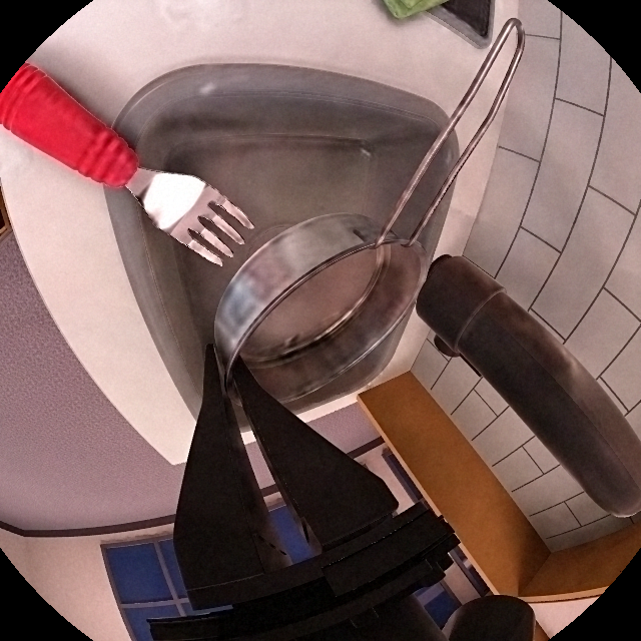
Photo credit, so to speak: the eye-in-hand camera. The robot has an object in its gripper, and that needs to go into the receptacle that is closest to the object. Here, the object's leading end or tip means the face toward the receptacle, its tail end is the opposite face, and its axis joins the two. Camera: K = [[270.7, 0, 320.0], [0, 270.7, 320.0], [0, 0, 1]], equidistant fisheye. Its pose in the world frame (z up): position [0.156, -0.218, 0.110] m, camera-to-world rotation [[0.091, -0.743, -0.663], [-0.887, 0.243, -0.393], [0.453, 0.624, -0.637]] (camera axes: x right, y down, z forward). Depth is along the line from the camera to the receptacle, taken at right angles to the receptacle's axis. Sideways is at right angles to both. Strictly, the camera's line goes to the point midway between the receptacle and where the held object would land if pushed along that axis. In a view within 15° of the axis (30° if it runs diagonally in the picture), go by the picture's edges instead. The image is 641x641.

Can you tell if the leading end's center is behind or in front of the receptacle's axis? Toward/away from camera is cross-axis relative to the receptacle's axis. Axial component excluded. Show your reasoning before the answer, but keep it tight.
Leading end at [307, 298], receptacle at [317, 308]
Gap along the axis ≈ 16.0 mm
Pushed straight in, it lands at [294, 280]
Its miss has a component of 37.0 px toward the viewer
Scale that way ≈ 1.32 px/mm
Offset = 37.0 / 1.32 = 28.0 mm
=> in front
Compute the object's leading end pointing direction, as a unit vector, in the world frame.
[0.19, 0.13, -0.97]
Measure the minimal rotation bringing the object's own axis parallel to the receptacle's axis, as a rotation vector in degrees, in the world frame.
[-8, 11, 0]
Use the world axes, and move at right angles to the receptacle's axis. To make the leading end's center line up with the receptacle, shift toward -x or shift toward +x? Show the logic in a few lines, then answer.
Move to the right ≈ 1.0 mm, along [0.53, -0.85, 0.00]
Move away from the viewer ≈ 28.0 mm, along [-0.85, -0.53, 0.00]
x: 1.0 × 0.53 + 28.0 × -0.85 = -23.3 mm
=> -x
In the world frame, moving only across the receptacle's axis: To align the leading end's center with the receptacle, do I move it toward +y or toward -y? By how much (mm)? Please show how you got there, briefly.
Move to the right ≈ 1.0 mm, along [0.53, -0.85, 0.00]
Move away from the viewer ≈ 28.0 mm, along [-0.85, -0.53, 0.00]
y: 1.0 × -0.85 + 28.0 × -0.53 = -15.7 mm
=> 15.7 mm -y
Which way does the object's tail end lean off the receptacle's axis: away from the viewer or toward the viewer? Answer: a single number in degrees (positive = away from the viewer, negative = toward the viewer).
+14
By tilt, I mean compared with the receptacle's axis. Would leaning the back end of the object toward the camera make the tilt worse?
No
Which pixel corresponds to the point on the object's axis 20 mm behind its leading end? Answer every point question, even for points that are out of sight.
[331, 330]
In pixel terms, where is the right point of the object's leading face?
[383, 241]
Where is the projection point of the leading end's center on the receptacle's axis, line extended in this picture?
[330, 326]
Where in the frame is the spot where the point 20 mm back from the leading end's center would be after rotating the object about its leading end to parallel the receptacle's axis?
[327, 325]
